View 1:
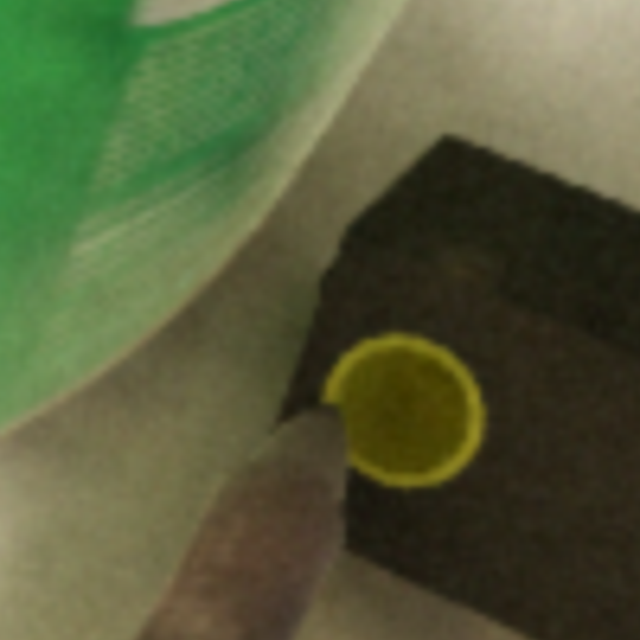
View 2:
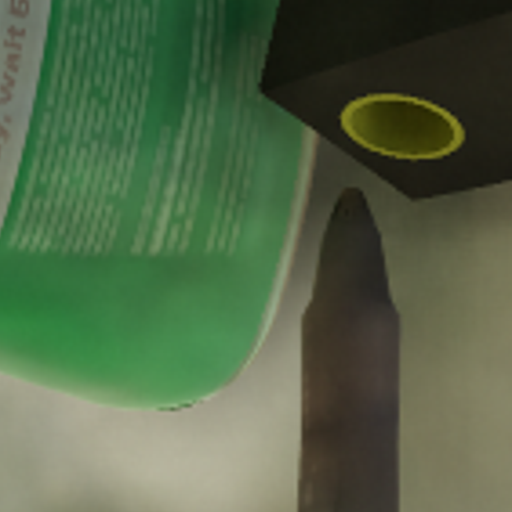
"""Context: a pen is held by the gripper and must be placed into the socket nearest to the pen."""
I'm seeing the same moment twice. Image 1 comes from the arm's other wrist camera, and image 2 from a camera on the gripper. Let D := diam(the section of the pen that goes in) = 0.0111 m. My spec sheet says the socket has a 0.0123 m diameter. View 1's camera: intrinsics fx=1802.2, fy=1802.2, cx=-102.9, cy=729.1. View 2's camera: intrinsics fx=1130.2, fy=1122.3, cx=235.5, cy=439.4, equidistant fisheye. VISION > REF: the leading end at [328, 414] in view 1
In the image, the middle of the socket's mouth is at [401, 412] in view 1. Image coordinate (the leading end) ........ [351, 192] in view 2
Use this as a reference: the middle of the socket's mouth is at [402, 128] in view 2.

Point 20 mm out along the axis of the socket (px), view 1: [321, 510]
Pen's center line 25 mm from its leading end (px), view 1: [241, 587]
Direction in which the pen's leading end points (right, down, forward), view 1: [0.42, -0.64, 0.64]
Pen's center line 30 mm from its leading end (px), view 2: [349, 442]
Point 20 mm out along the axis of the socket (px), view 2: [375, 281]
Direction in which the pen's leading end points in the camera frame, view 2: [0.04, -0.97, 0.25]
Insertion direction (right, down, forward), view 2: [0.20, -0.95, 0.23]
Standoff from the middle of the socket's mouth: 9 mm
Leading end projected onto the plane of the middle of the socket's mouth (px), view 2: [363, 128]
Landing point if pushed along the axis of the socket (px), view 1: [363, 375]
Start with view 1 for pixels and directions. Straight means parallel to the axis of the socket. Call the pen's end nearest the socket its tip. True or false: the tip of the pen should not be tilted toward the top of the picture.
True
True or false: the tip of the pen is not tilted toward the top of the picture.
False
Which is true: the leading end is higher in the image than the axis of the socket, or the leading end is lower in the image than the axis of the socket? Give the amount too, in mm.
Higher, 3 mm
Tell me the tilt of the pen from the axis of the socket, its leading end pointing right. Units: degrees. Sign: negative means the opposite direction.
-6
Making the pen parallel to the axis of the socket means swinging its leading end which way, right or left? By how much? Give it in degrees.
Right, 6°
